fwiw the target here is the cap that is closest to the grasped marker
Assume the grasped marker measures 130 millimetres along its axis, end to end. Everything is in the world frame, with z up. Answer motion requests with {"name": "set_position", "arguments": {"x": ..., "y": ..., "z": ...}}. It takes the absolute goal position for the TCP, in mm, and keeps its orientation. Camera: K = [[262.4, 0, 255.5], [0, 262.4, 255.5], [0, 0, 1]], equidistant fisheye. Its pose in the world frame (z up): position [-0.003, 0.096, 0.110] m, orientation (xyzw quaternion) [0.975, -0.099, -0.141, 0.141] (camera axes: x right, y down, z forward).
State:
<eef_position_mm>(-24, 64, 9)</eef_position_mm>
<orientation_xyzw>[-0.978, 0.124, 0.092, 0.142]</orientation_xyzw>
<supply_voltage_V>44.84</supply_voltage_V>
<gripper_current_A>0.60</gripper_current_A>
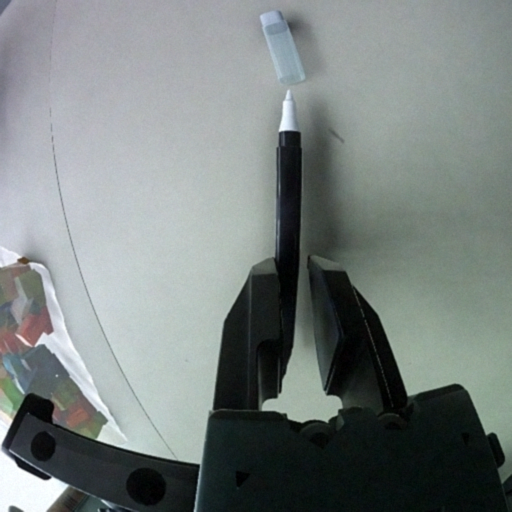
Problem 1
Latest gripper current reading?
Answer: 0.60 A
